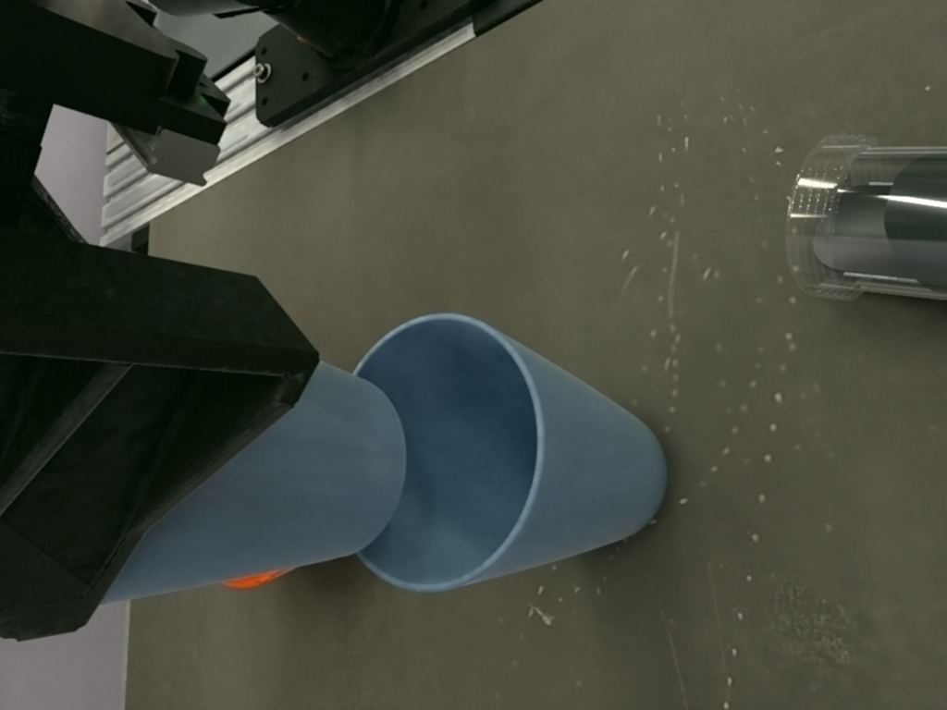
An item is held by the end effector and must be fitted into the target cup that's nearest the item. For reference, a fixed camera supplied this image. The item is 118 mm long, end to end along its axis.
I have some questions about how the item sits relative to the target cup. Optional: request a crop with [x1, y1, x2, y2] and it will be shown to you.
[200, 200, 710, 710]
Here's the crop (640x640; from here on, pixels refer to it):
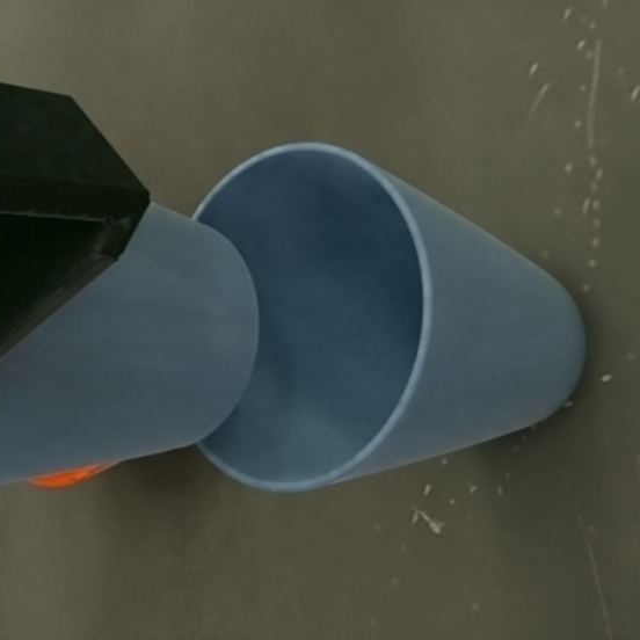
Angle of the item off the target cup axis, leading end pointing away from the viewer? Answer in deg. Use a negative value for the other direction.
+1
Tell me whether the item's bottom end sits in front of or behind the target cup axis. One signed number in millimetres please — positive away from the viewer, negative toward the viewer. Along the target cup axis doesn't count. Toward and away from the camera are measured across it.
+20.4
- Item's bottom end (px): (174, 332)
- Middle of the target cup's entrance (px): (281, 310)
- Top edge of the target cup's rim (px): (302, 149)
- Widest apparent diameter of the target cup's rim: 331 px
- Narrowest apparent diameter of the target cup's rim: 253 px
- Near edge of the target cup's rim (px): (421, 326)
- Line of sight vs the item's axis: 45°
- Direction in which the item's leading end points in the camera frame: [0.57, 0.19, 0.80]
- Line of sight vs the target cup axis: 40°
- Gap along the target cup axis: 15.3 mm
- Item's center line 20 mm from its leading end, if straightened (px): (110, 326)
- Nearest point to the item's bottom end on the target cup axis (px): (239, 304)
